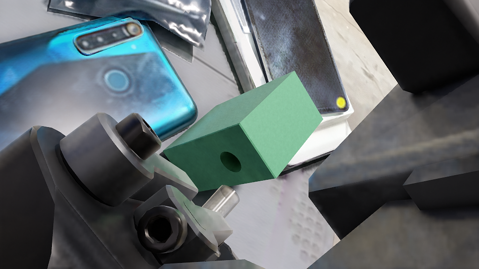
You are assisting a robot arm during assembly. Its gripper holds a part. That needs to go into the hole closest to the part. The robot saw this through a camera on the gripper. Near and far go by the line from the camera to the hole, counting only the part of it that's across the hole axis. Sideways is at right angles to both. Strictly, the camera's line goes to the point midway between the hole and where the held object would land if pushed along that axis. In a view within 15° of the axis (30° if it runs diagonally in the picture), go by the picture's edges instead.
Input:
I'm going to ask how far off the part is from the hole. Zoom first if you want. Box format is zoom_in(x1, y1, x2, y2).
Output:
zoom_in(190, 110, 290, 210)
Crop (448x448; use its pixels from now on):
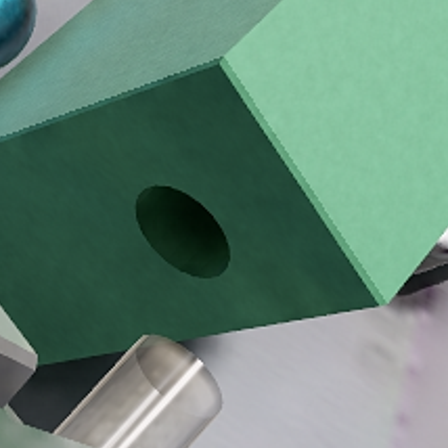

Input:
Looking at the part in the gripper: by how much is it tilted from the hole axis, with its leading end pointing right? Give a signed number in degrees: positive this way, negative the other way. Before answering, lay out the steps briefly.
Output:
Leading end at [178, 376]
10 mm back along its center line: [116, 445]
If it were straight, that would be at [118, 444]
The difference has a component of 0.6 px left
At about 10.53 px/mm, that's 0.6 / 10.53 = 0.1 mm
Its back end leans asin(0.1 / 10) = 1° that way, so its leading end points right
Answer: 1

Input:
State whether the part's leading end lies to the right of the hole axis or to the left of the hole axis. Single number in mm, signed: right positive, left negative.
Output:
9.6

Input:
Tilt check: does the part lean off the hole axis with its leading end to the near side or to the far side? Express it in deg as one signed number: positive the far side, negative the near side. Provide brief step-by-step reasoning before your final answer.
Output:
If it were straight, the part would be seen about 59° from end-on
It's seen about 62° from end-on
Its back end leans 62 - 59 = 3° to the far side, so its leading end points to the near side
Answer: -3

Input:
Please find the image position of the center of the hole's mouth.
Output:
[182, 232]

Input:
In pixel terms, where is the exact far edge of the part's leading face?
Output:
[160, 394]

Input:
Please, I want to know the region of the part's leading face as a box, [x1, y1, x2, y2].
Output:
[135, 334, 222, 417]

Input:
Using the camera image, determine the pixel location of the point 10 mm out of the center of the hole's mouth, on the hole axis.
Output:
[125, 291]

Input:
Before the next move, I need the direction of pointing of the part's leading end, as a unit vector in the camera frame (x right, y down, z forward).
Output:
[0.58, -0.57, 0.58]

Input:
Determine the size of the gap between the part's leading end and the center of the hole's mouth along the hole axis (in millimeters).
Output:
13.4 mm

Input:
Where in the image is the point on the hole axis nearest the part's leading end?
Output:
[105, 312]

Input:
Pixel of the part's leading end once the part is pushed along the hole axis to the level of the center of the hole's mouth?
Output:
[252, 293]

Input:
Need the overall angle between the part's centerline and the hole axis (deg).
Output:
3 deg

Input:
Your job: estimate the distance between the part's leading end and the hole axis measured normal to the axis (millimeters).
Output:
9.6 mm
